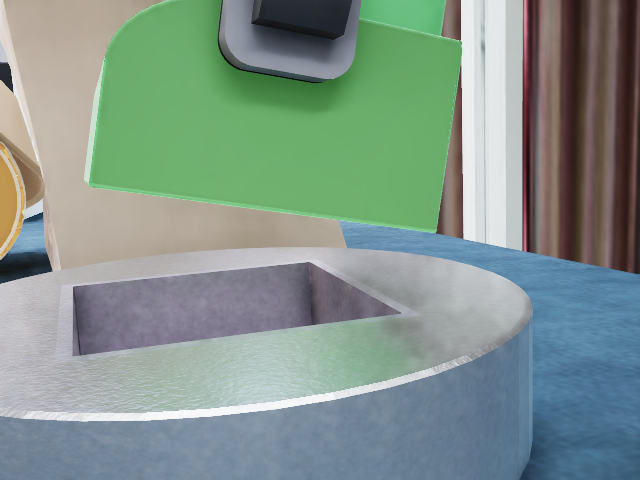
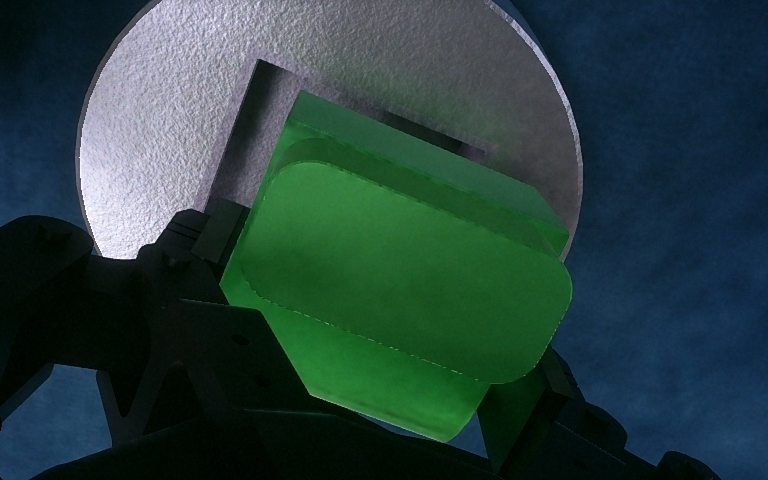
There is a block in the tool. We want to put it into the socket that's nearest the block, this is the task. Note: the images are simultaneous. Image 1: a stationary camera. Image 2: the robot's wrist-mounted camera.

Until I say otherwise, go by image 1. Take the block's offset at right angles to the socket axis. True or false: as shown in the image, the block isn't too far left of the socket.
True
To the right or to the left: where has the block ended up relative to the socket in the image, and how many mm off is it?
To the right, 5.8 mm
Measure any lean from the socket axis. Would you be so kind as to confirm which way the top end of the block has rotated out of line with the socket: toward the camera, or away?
Away
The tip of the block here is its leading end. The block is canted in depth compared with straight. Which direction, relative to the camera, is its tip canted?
Toward the camera
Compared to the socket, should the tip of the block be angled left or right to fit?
Right.
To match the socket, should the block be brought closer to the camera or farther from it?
Farther
